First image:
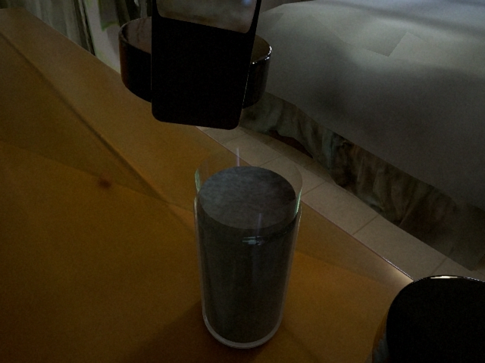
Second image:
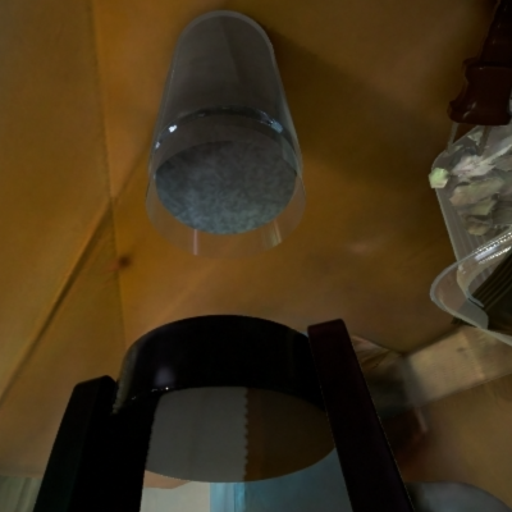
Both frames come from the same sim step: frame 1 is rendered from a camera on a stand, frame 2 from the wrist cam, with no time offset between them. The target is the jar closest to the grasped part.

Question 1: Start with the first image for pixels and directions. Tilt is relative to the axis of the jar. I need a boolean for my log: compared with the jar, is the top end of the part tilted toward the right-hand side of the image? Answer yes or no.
yes

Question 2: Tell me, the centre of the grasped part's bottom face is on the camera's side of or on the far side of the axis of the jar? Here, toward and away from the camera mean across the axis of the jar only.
far side

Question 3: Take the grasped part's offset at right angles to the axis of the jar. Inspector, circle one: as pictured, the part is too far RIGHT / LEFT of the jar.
Left

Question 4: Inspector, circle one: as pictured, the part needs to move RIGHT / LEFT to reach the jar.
Right
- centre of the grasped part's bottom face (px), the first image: (195, 79)
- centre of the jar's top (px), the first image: (247, 194)
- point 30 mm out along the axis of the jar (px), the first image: (250, 123)
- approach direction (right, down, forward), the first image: [-0.02, 0.78, 0.62]
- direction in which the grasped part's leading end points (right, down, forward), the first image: [-0.15, 0.77, 0.62]
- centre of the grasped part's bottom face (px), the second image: (225, 377)
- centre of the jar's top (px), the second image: (225, 187)
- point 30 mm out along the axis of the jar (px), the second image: (227, 281)
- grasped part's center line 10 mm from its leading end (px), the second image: (224, 426)
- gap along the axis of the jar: 42 mm
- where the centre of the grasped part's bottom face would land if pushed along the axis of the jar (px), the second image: (223, 235)
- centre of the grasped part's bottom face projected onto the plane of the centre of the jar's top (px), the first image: (202, 182)

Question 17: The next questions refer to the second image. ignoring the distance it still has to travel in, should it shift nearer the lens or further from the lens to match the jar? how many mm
nearer the lens, 19 mm

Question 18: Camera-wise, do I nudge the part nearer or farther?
nearer

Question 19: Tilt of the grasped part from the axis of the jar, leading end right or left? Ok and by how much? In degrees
right, 1°
